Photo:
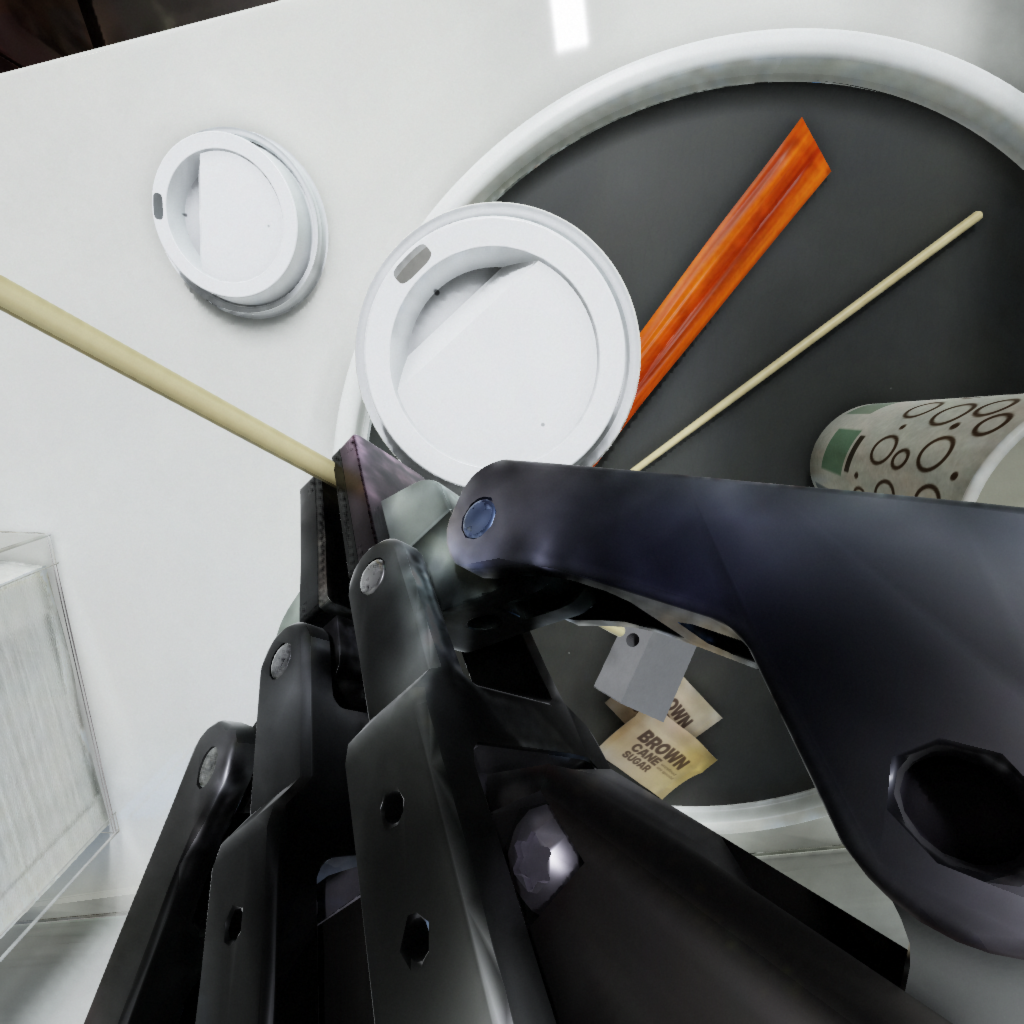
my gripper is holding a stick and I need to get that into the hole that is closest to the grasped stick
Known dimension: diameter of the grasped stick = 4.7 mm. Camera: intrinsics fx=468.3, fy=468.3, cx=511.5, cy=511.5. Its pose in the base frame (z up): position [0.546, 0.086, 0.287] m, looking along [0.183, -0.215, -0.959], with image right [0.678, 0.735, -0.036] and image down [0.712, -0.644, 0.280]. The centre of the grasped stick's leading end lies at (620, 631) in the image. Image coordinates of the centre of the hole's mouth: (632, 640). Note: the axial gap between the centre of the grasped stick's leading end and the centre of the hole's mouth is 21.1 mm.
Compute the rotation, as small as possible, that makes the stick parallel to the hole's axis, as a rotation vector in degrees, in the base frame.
[-1, -4, -1]
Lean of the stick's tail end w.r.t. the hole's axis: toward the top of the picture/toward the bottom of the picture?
Down
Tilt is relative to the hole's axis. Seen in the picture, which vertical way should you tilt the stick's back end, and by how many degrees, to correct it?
Up, 4°
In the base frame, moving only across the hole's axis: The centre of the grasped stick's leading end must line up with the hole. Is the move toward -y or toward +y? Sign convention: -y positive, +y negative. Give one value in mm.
2.2
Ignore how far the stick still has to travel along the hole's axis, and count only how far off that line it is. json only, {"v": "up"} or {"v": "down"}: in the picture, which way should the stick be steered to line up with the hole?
{"v": "up"}
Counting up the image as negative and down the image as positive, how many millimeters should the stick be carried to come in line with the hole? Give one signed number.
-3.3 mm
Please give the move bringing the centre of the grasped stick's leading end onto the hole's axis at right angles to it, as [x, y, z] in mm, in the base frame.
[-2.4, -2.2, -3.9]
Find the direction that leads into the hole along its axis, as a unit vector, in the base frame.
[0.86, 0.00, -0.52]
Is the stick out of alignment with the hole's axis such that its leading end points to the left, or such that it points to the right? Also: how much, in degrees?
0 degrees
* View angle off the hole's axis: 29 degrees
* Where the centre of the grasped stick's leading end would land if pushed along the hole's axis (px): (641, 645)
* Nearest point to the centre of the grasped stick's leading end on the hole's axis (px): (610, 625)
